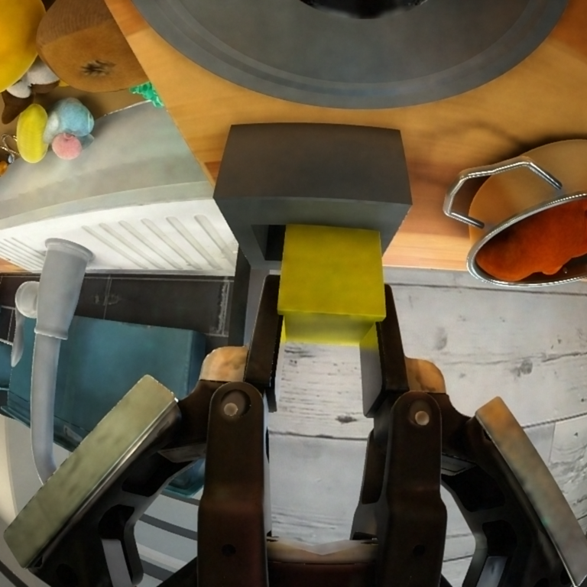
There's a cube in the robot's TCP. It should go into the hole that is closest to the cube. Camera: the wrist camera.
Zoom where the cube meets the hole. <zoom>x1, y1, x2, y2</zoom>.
<zoom>190, 120, 470, 400</zoom>
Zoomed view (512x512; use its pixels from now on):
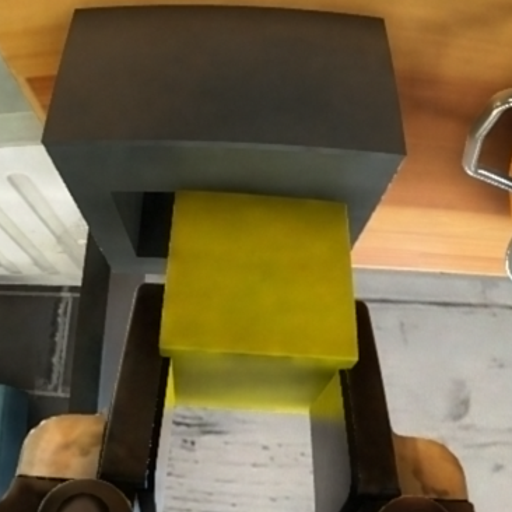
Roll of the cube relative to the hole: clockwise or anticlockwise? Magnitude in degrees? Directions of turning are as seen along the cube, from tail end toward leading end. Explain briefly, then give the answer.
Across its leading end, its midline runs from (177, 237) to (327, 248)
Matched to the hole, that would run from (177, 239) to (328, 246)
So it's rolled about 3° clockwise
So: clockwise, 3°
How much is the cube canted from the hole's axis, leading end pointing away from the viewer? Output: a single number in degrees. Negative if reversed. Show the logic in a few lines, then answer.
If it were straight, the cube would be seen about 67° from end-on
It's seen about 57° from end-on
Its tail end leans 67 - 57 = 10° toward the viewer, so its leading end points away from the viewer
So: 10
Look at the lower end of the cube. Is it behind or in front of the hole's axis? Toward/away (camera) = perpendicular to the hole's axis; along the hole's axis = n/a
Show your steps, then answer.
Leading end at (253, 242), hole at (203, 230)
Gap along the axis ≈ 3.3 mm
Pushed straight in, it lands at (253, 226)
Its miss has a component of 6.6 px toward the viewer
Scale that way ≈ 2.11 px/mm
Offset = 6.6 / 2.11 = 3.1 mm
So: in front
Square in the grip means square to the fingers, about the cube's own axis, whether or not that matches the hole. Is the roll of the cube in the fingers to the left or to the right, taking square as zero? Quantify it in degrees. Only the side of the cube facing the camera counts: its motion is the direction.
0°
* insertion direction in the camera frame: [0.07, -0.97, 0.25]
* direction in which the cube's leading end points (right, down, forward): [0.07, -0.90, 0.42]
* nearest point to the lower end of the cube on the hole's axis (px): (202, 246)
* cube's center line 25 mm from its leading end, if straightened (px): (248, 373)
